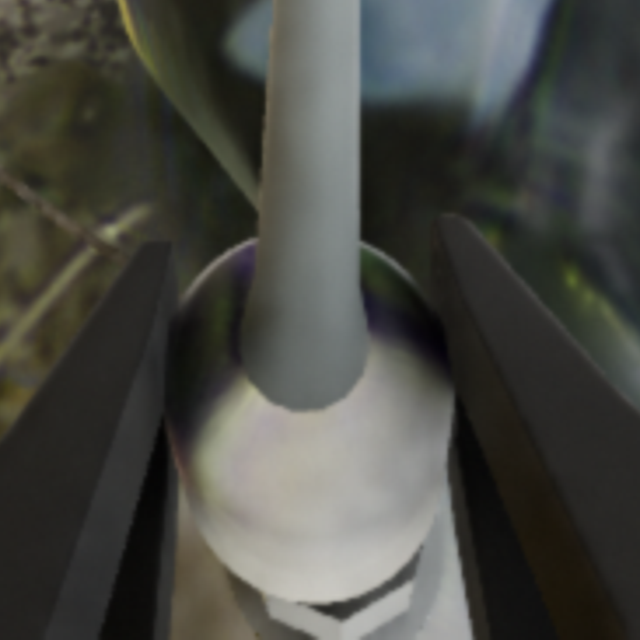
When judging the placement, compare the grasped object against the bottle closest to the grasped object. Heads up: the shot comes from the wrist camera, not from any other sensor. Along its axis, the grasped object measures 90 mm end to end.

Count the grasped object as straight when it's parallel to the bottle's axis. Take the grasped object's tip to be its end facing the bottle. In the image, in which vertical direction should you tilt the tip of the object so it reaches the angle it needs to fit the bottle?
Up
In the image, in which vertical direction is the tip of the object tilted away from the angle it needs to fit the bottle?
Down
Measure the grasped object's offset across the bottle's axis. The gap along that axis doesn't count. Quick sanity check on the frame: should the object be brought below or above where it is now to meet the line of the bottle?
Below
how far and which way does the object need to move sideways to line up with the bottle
2 mm right
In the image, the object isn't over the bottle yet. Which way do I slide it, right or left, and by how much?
Right, 2 mm
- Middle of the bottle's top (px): (331, 498)
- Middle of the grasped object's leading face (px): (310, 446)
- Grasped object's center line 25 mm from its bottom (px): (303, 333)
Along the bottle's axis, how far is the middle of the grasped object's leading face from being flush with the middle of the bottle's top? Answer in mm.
Can't tell exactly when looking along the axis: about 1 to 15 mm. A look from the side would settle it.
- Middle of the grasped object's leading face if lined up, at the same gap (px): (331, 476)
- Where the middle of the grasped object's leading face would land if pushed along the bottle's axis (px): (312, 469)
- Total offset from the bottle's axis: 3 mm
